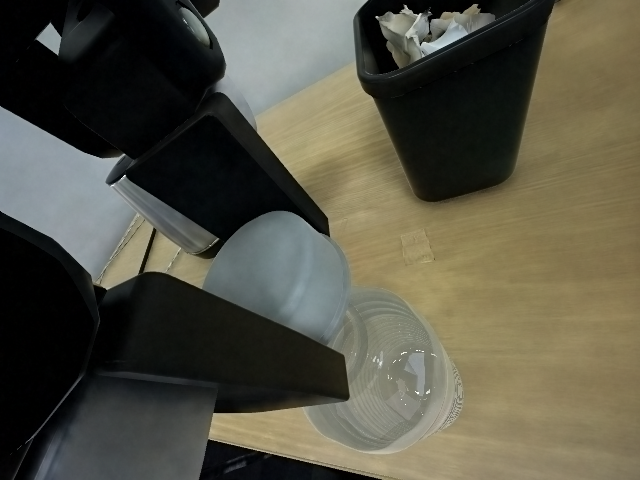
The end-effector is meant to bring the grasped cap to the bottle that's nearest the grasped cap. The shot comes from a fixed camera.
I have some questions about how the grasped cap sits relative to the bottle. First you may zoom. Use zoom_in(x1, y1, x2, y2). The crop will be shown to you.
zoom_in(180, 140, 510, 470)
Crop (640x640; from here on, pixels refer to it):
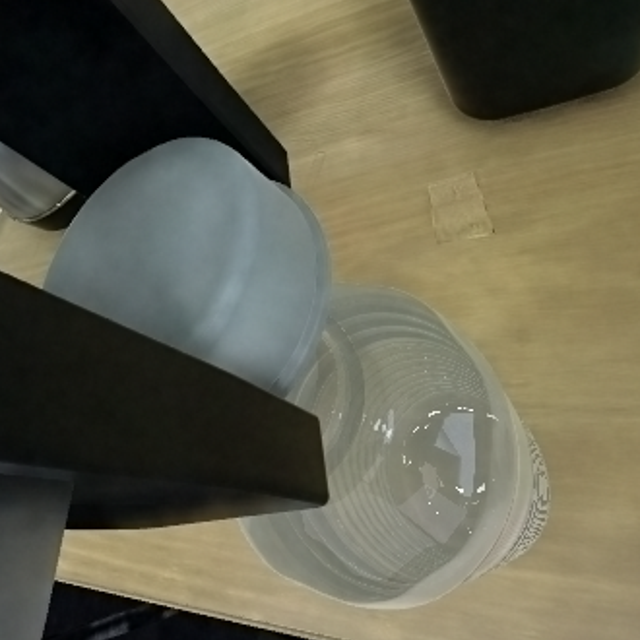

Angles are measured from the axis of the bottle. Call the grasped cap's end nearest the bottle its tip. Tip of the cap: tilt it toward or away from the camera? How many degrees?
Away, 3.4°

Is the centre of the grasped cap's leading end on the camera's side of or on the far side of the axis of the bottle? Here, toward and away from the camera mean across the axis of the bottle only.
Camera's side

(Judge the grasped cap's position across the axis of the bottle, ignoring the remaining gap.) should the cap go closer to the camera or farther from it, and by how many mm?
farther from the camera, 8.5 mm

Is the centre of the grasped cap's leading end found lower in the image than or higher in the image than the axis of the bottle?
Higher
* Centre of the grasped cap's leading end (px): x=212, y=298
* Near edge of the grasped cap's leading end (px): x=320, y=344
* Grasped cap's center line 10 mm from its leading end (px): x=147, y=262
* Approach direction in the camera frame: [0.48, 0.50, 0.72]

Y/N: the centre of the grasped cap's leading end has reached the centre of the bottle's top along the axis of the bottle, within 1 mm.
No
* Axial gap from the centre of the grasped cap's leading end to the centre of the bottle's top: 31.0 mm
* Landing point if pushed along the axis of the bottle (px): x=325, y=365
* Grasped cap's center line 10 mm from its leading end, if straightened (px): x=152, y=261
